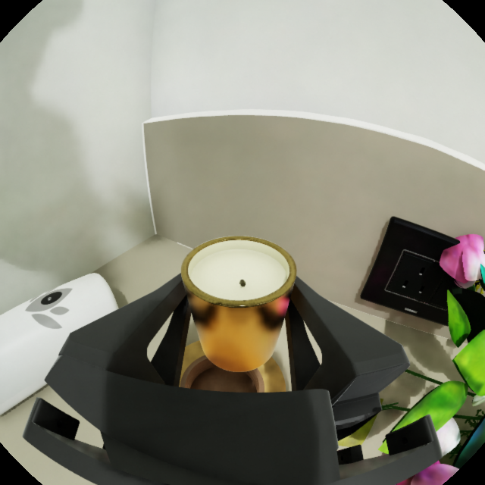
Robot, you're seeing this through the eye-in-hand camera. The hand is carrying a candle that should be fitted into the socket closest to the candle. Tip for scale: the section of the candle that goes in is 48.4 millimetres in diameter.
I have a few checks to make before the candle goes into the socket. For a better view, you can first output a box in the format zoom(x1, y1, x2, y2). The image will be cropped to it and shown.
zoom(130, 220, 360, 450)
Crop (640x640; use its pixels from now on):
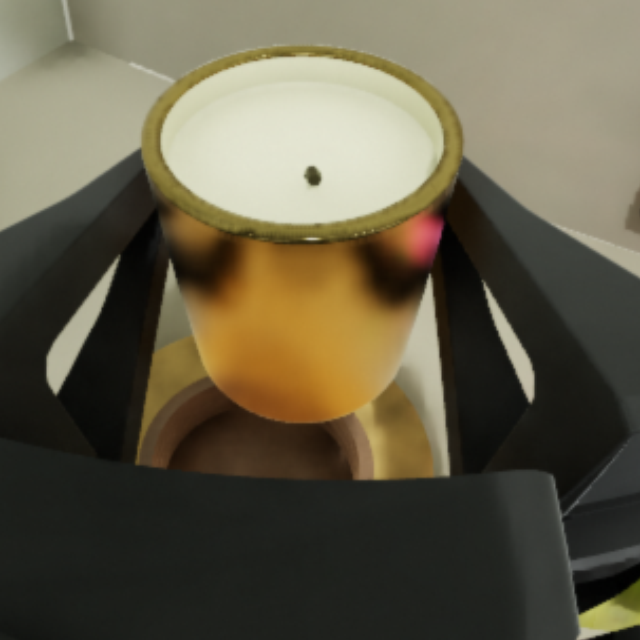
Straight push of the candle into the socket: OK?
No. Shift the candle 12 mm left and 21 mm closer to the camera. Then guide it straight in.
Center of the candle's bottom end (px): [302, 337]
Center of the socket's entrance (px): [255, 463]
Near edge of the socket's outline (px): [258, 558]
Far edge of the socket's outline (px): [253, 378]
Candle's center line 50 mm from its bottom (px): [302, 178]
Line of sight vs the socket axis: 21°
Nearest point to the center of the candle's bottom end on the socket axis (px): [248, 419]
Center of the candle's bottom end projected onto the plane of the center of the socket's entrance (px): [300, 390]
